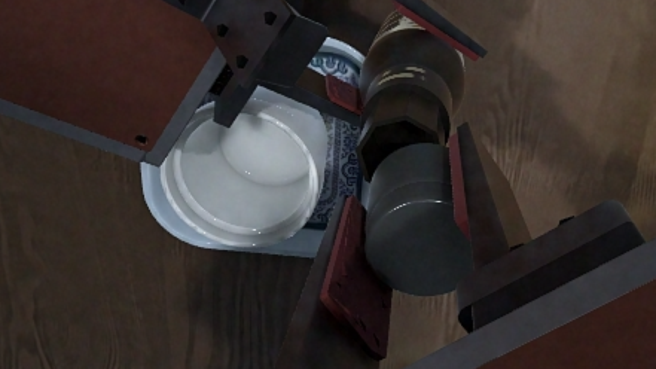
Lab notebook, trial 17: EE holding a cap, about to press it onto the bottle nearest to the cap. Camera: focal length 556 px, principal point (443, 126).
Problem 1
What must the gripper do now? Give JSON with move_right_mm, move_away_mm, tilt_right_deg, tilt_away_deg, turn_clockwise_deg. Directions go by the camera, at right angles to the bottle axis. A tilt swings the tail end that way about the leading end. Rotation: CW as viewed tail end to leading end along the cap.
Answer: {"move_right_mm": -8.1, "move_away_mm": -7.4, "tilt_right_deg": -3, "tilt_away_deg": -3, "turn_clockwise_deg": 0}

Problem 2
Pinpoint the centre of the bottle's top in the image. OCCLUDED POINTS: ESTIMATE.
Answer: (400, 157)

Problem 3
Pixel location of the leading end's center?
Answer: (425, 192)

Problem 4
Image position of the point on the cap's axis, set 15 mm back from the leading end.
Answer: (426, 222)

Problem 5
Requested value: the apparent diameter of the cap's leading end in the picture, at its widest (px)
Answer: 110

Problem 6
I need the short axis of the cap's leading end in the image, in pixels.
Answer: 94

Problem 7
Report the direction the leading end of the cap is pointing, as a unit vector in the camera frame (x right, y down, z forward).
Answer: [-0.05, -0.42, 0.91]

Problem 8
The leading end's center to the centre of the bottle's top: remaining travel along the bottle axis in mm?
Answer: 5.8 mm

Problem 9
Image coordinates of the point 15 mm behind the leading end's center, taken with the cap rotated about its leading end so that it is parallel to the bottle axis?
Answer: (423, 220)

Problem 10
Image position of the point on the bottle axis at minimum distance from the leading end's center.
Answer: (399, 166)

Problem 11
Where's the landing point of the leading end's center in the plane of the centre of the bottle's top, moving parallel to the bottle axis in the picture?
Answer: (425, 183)
